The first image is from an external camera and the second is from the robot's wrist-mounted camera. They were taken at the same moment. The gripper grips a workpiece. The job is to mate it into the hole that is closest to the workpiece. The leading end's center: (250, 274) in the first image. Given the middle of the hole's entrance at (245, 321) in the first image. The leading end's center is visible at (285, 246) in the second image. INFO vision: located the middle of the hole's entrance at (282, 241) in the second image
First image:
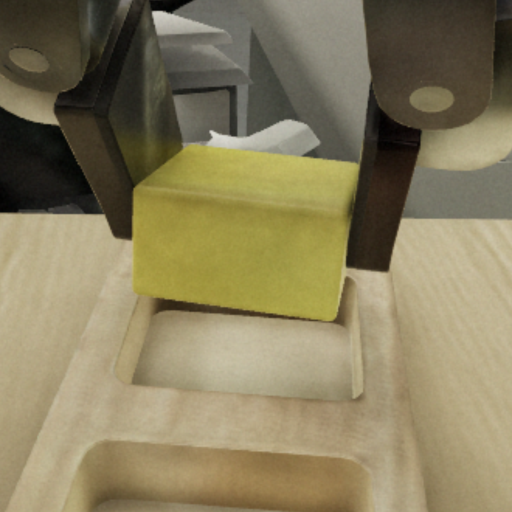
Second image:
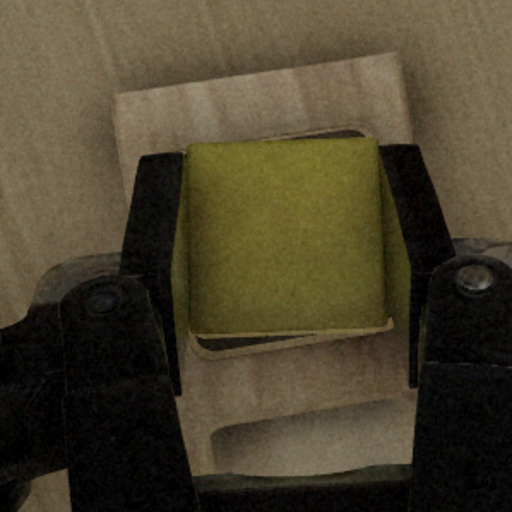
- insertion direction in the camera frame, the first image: [-0.06, 0.85, 0.52]
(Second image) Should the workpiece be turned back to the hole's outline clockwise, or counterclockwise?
counterclockwise
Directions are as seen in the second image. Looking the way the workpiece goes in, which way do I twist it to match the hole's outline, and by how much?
Counterclockwise, 7°
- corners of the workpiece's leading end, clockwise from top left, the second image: (194, 162), (371, 157), (380, 332), (197, 339)
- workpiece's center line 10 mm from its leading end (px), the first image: (254, 216)
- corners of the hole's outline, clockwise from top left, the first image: (152, 257), (356, 274), (365, 403), (105, 382)
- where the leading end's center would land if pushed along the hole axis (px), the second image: (285, 244)
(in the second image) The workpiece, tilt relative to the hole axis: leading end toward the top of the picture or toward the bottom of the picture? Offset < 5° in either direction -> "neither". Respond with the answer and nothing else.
down
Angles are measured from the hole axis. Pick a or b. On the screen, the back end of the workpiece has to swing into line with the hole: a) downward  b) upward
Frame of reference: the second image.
a
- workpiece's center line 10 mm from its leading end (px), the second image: (285, 239)
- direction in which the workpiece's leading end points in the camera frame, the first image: [-0.08, 0.92, 0.38]
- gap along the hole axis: 10.0 mm
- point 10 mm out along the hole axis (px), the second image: (283, 243)
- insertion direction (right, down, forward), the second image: [-0.05, 0.04, 1.00]
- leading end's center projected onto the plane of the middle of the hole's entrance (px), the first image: (248, 323)
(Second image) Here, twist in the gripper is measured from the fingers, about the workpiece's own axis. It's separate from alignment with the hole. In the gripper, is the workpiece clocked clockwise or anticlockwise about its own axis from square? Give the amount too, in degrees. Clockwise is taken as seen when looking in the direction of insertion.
clockwise, 1°
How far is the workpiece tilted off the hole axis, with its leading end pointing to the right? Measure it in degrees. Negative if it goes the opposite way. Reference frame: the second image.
1
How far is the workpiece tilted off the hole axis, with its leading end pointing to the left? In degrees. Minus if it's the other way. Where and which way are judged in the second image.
-1
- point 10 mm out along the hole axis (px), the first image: (248, 272)
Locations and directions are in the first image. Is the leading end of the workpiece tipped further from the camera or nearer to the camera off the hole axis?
nearer
